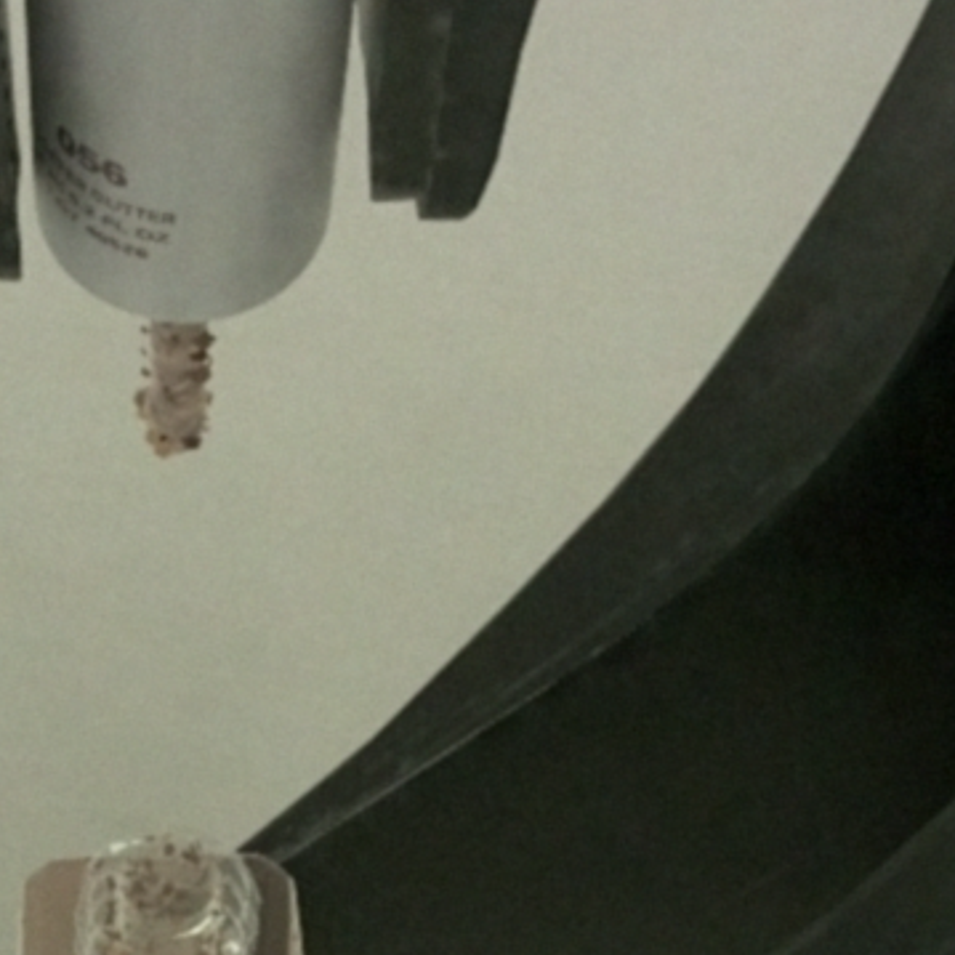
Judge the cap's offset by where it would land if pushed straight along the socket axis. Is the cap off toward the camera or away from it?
away
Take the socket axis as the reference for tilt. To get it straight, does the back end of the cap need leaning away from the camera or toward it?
Away from the camera
